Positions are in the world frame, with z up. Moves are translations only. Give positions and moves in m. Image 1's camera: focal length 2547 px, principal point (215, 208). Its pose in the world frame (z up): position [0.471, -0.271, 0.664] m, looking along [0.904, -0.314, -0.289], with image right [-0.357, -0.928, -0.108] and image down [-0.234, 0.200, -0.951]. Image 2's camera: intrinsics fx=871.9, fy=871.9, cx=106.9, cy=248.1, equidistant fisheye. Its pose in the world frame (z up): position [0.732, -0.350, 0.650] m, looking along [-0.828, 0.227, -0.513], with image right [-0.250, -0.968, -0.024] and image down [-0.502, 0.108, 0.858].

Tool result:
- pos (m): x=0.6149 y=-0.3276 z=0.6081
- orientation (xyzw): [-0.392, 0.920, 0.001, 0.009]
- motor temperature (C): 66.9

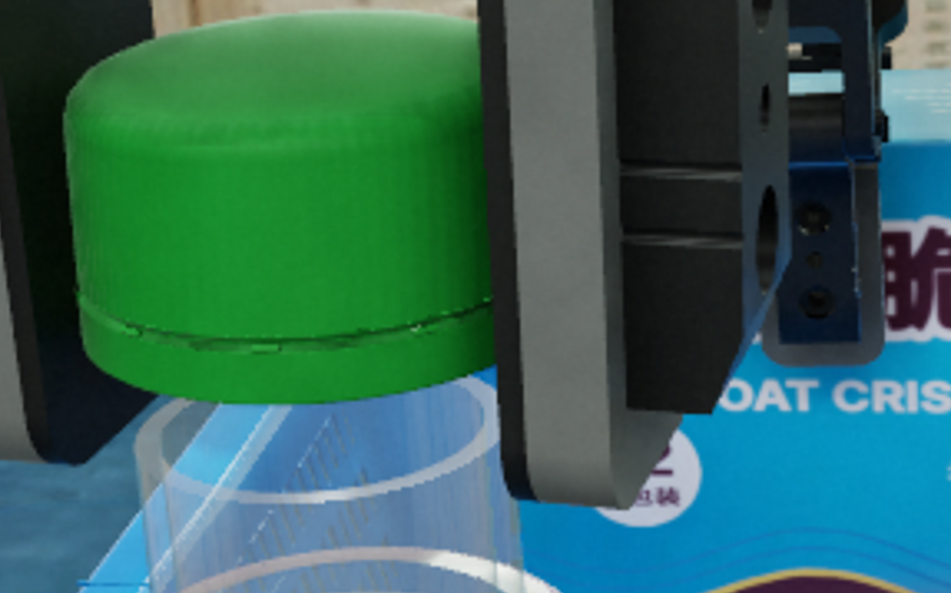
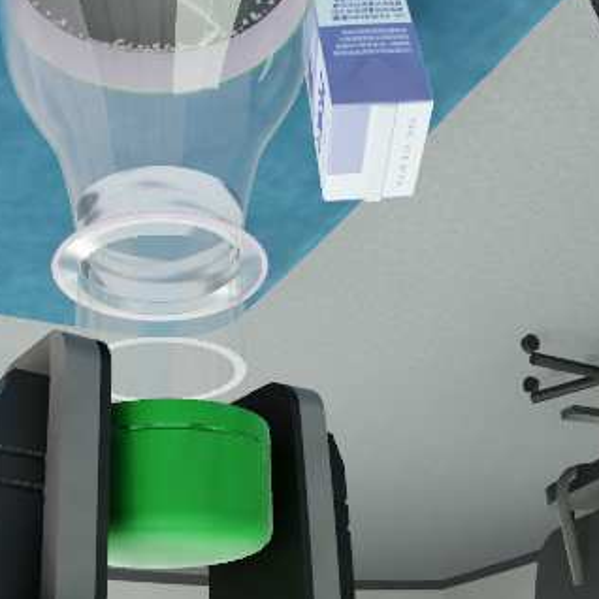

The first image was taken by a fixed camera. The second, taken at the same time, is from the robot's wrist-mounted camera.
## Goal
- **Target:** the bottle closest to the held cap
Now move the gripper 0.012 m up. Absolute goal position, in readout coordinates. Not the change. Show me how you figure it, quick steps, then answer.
Now at x=0.6149 y=-0.3276 z=0.6081
Move by x=0.0000 y=0.0000 z=0.0120
x: 0.6149 + 0.0000 = 0.6149
y: -0.3276 + 0.0000 = -0.3276
z: 0.6081 + 0.0120 = 0.6201
Final answer: x=0.6149 y=-0.3276 z=0.6201
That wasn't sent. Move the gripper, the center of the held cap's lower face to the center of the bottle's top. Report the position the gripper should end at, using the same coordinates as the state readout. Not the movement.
x=0.6177 y=-0.3278 z=0.5996
